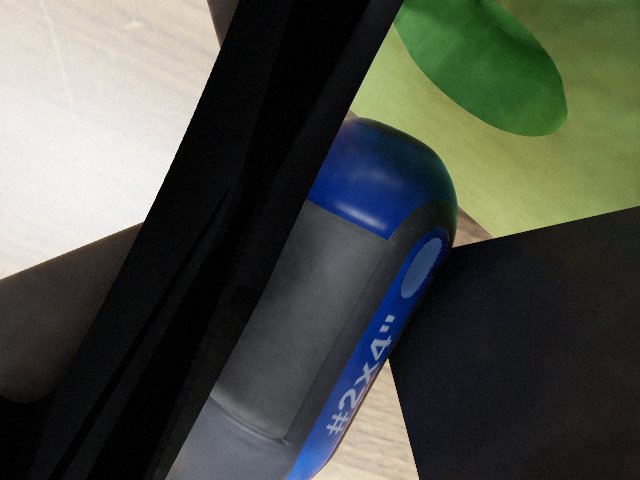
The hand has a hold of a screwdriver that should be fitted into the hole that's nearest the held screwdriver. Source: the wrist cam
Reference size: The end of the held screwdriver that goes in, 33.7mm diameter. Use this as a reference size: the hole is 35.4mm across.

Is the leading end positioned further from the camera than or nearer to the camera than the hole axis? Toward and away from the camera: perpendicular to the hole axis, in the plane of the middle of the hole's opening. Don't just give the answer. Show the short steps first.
Leading end at [401, 132], hole at [471, 64]
Gap along the axis ≈ 15.6 mm
Pushed straight in, it lands at [461, 63]
Its miss has a component of 5.8 px further from the camera
Scale that way ≈ 2.69 px/mm
Offset = 5.8 / 2.69 = 2.2 mm
Answer: further
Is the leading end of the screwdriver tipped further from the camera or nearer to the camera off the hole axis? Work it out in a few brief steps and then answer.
If it were straight, the screwdriver would be seen about 76° from end-on
It's seen about 84° from end-on
Its tail end leans 84 - 76 = 8° further from the camera, so its leading end points nearer to the camera
Answer: nearer
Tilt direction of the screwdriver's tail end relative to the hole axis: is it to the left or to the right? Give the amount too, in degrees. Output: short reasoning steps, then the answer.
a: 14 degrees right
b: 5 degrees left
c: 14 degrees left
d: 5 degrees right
Leading end at [401, 132]
50 mm back along its center line: [276, 370]
If it were straight, that would be at [214, 347]
The difference has a component of 64.3 px to the right
At about 5.42 px/mm, that's 64.3 / 5.42 = 11.9 mm
Its tail end leans asin(11.9 / 50) = 14° that way, so its leading end points to the left
Answer: a
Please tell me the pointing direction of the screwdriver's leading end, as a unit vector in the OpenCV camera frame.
[0.45, -0.88, -0.18]
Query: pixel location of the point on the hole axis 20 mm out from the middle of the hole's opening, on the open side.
[392, 155]
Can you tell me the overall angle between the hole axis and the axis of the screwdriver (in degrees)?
16 degrees
